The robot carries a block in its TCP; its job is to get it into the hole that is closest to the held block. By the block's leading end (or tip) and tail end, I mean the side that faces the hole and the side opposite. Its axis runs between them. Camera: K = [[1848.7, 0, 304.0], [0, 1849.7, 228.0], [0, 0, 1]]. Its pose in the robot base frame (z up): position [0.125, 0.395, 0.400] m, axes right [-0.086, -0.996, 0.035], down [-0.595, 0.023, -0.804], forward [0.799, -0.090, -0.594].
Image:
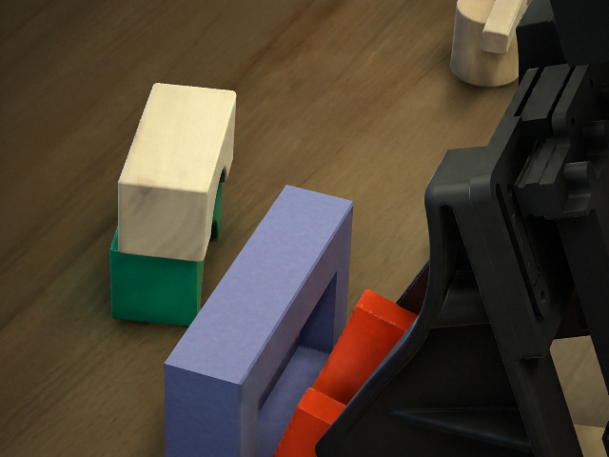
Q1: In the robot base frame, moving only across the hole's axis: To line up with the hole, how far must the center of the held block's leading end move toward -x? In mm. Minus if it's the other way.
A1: 0

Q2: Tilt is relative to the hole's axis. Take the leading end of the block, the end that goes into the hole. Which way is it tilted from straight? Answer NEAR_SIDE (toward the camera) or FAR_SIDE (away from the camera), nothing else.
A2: NEAR_SIDE

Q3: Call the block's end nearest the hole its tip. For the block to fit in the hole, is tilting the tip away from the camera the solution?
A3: Yes

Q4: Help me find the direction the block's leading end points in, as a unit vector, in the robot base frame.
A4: [0.42, 0.86, 0.29]

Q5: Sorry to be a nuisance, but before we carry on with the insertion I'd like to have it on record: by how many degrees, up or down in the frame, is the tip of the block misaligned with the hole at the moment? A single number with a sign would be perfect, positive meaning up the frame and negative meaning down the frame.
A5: +13°

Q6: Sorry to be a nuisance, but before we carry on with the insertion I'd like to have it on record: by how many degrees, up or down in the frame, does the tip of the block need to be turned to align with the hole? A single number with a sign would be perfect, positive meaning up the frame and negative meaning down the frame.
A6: -13°

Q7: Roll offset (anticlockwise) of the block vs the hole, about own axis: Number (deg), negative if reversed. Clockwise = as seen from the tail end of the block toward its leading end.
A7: -1

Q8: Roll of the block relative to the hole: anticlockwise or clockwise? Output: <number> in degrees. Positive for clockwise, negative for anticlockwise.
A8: 1

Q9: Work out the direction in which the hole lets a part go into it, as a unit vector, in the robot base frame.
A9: [0.43, 0.90, 0.00]

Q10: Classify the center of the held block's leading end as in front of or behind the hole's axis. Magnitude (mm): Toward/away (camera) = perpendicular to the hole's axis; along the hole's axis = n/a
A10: In front, 2 mm

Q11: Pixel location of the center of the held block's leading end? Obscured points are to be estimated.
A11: [316, 376]

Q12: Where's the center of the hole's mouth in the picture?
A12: [297, 376]

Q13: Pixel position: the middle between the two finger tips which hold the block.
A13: [354, 398]

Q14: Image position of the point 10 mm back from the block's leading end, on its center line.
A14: [346, 393]

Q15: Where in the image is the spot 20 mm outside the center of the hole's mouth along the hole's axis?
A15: [361, 394]

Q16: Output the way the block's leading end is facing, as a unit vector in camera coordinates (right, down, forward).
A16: [-0.88, -0.47, 0.09]

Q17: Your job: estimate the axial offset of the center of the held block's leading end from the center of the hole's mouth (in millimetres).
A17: 6 mm

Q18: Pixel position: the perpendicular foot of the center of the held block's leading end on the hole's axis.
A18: [316, 382]

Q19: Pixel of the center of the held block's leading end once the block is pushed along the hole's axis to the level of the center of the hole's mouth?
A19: [297, 371]

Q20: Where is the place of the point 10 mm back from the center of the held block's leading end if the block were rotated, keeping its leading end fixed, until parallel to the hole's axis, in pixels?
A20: [348, 385]
